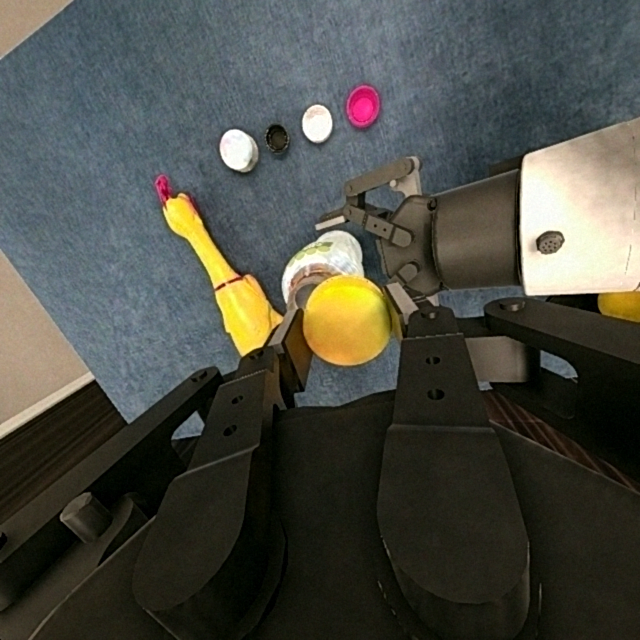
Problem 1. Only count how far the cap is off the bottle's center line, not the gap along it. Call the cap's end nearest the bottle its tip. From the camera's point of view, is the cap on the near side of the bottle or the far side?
The near side.
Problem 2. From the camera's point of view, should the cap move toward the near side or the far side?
Toward the far side.
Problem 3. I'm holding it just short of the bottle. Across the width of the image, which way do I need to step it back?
To the left.
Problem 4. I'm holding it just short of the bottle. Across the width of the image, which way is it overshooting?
To the right.
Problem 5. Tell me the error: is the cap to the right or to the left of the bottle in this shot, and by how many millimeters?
To the right, 18 millimeters
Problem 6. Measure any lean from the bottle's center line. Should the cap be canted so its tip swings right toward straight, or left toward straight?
Right
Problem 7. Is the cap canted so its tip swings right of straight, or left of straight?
Left
